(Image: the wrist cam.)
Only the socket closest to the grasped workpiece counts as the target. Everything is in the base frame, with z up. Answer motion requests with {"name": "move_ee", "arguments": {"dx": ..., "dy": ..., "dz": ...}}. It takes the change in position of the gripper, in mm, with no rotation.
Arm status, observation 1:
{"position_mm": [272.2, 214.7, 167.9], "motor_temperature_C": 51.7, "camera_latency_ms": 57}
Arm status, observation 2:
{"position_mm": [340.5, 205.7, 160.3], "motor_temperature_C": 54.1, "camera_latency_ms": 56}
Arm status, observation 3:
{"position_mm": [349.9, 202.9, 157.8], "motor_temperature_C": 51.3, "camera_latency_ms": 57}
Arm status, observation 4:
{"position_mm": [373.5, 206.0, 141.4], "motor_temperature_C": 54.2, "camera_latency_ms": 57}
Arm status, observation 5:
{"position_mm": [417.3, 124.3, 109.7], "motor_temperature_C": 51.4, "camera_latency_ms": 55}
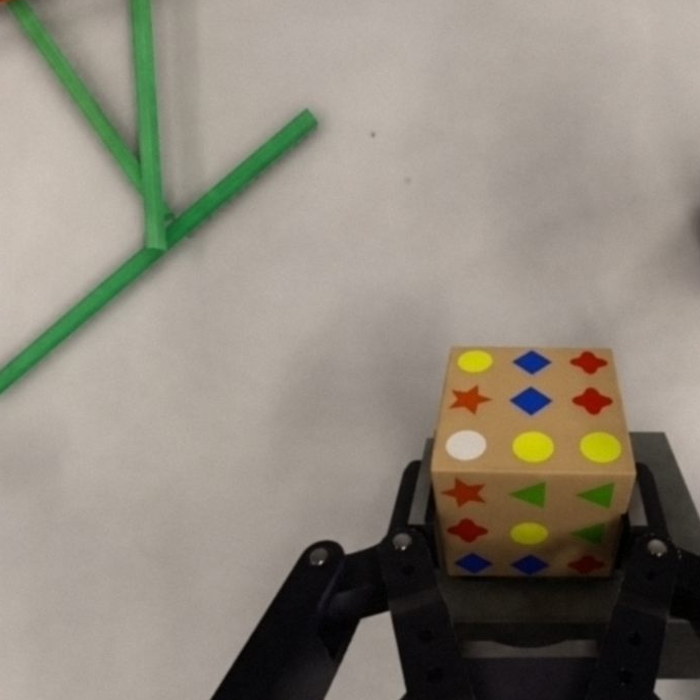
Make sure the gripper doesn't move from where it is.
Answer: {"name": "move_ee", "arguments": {"dx": 0.0, "dy": 0.0, "dz": 0.0}}

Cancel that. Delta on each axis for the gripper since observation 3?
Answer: [67.4, -78.6, -48.1]

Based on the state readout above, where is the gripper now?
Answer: [417.3, 124.3, 109.7]
